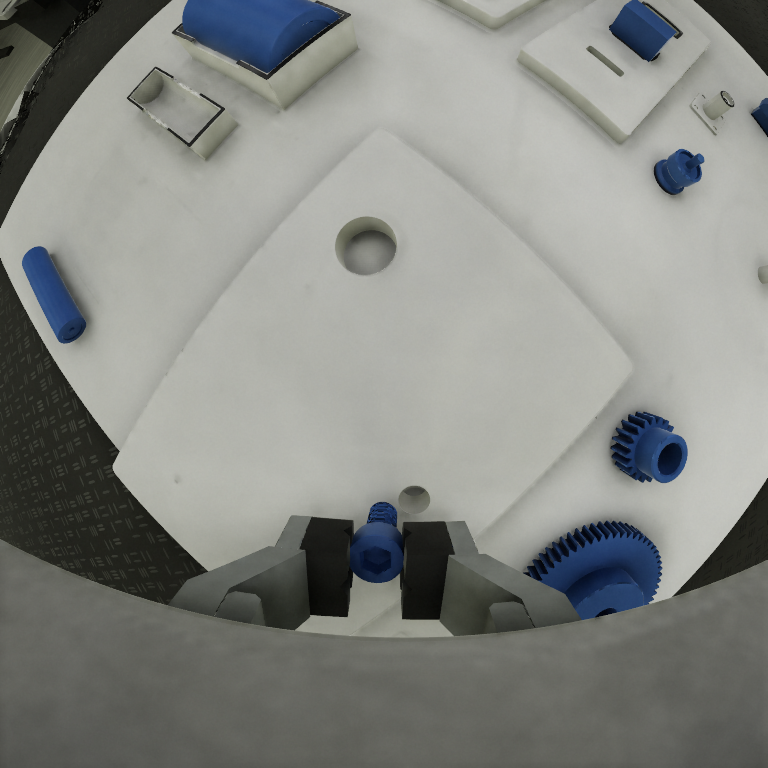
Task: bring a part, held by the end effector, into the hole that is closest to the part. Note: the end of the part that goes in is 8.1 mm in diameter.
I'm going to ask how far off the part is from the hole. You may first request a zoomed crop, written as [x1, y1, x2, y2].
[300, 470, 460, 630]
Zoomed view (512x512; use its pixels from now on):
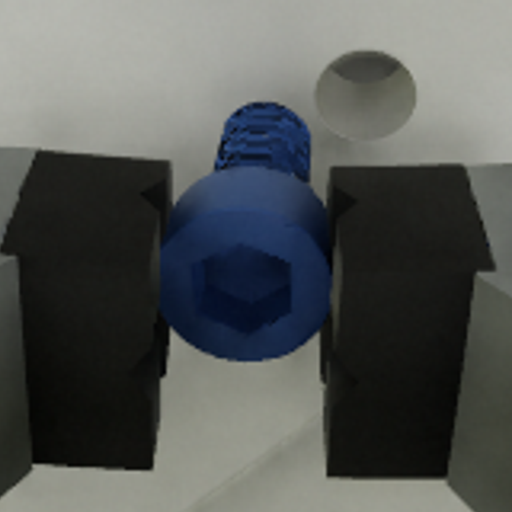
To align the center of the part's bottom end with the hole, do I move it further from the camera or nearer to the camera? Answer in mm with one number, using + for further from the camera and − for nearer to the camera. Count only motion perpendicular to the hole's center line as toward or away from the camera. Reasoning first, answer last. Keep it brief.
Leading end at (266, 141), hole at (365, 97)
Gap along the axis ≈ 1.5 mm
Pushed straight in, it lands at (268, 133)
Its miss has a component of 43.6 px further from the camera
Scale that way ≈ 9.82 px/mm
Offset = 43.6 / 9.82 = 4.4 mm
Answer: -4.4
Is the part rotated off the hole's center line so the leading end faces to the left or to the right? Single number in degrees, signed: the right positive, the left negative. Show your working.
Leading end at (266, 141)
20 mm back along its center line: (251, 238)
If it were straight, that would be at (247, 255)
The difference has a component of 2.2 px to the right
At about 13.34 px/mm, that's 2.2 / 13.34 = 0.2 mm
Its rear end leans asin(0.2 / 20) = 1° that way, so its leading end points to the left
Answer: -1
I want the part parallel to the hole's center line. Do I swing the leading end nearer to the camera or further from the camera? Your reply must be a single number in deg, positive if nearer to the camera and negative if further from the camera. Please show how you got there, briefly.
Leading end at (266, 141)
20 mm back along its center line: (251, 238)
If it were straight, that would be at (247, 255)
The difference has a component of 16.1 px nearer to the camera
At about 11.03 px/mm, that's 16.1 / 11.03 = 1.5 mm
Its rear end leans asin(1.5 / 20) = 4° that way, so its leading end points further from the camera
Answer: 4
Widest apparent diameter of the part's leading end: 90 px
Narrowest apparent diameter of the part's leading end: 81 px
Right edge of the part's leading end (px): (312, 144)
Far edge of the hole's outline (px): (361, 141)
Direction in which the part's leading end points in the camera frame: [0.06, -0.04, 1.00]
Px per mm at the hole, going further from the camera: 10.0
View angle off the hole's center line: 24°
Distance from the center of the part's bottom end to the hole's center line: 9.7 mm
